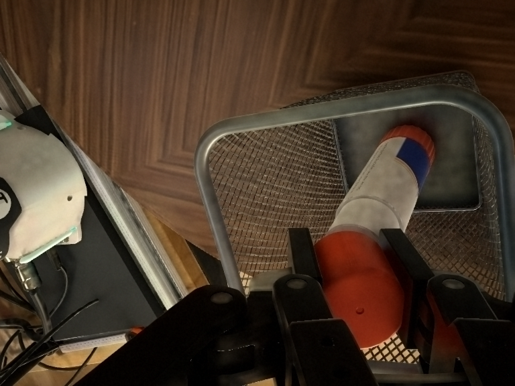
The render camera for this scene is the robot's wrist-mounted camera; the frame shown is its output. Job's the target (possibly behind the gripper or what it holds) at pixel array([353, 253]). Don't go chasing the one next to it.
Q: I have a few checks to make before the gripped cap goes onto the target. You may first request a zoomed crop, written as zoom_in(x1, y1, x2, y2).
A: zoom_in(240, 180, 410, 350)
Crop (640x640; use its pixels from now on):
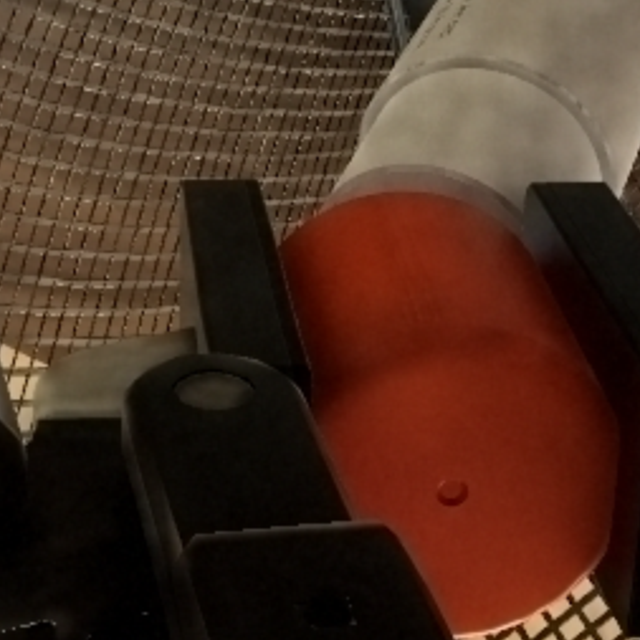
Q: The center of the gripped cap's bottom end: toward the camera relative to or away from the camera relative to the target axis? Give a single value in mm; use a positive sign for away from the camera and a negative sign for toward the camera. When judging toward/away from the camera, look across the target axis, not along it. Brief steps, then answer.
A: Leading end at (396,332), target at (429,274)
Gap along the axis ≈ 10.6 mm
Pushed straight on, it lands at (429,268)
Its miss has a component of 5.2 px toward the camera
Scale that way ≈ 8.9 px/mm
Offset = 5.2 / 8.9 = 0.6 mm
Answer: -0.6
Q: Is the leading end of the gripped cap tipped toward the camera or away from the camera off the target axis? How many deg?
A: 17 deg away
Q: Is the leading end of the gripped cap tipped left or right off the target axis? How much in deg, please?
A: 20 deg left
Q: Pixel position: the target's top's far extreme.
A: (383,362)
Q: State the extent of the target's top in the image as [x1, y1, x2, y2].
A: [309, 164, 557, 380]
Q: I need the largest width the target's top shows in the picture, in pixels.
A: 259
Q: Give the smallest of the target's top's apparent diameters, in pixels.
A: 203
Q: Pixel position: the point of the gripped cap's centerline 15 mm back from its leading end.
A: (426,419)
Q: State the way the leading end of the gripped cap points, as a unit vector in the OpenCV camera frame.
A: [0.00, -0.32, 0.95]
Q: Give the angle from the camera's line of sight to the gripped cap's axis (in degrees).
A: 28
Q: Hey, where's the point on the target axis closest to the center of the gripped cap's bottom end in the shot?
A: (396,338)
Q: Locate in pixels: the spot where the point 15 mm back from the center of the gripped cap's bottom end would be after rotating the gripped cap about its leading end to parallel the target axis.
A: (343,434)
